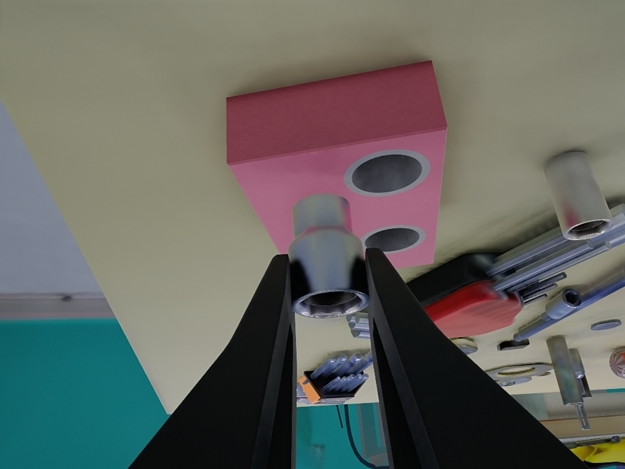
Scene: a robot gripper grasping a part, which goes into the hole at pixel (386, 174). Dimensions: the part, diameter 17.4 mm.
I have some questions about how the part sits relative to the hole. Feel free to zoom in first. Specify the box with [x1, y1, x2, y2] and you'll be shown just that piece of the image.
[160, 30, 480, 350]
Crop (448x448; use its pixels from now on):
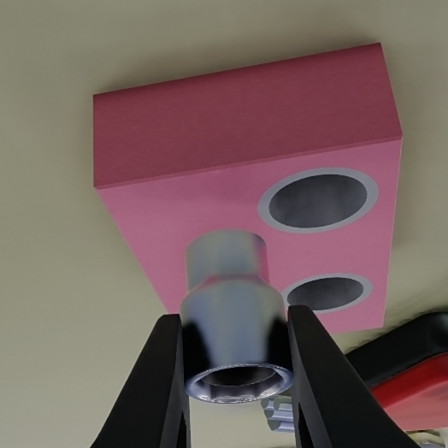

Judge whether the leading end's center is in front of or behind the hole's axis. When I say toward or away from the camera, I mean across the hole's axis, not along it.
in front

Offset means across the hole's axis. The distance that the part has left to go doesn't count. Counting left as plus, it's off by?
17 mm

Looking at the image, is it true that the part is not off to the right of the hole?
Yes
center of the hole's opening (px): (317, 202)
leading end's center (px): (225, 250)
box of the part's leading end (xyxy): [184, 228, 266, 271]
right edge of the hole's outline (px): (367, 195)
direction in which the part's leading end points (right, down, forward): [-0.08, -0.88, 0.47]
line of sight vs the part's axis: 59.1°
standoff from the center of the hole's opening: 10 mm
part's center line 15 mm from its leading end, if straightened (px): (233, 330)
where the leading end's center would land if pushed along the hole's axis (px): (220, 199)
